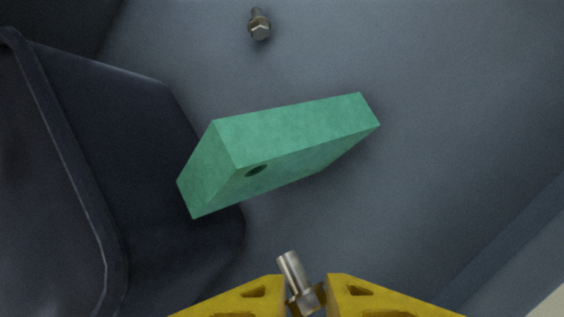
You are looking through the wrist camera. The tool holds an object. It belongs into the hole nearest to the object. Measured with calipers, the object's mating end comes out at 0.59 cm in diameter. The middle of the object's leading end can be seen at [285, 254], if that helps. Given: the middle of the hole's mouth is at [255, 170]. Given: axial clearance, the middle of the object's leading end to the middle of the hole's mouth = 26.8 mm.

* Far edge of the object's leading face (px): [285, 255]
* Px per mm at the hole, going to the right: 3.2
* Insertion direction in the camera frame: [-0.46, -0.86, 0.23]
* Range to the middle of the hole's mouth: 11.0 cm
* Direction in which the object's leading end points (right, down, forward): [-0.44, -0.82, 0.36]
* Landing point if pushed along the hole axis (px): [244, 173]
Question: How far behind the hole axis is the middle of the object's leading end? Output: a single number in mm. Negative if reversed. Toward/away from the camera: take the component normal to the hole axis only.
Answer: -3
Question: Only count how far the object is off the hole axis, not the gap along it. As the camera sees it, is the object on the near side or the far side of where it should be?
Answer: the near side
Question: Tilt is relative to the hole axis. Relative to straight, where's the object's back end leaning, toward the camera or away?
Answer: It's leaning toward the camera.
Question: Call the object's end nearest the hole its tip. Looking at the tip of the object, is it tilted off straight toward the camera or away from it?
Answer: Away
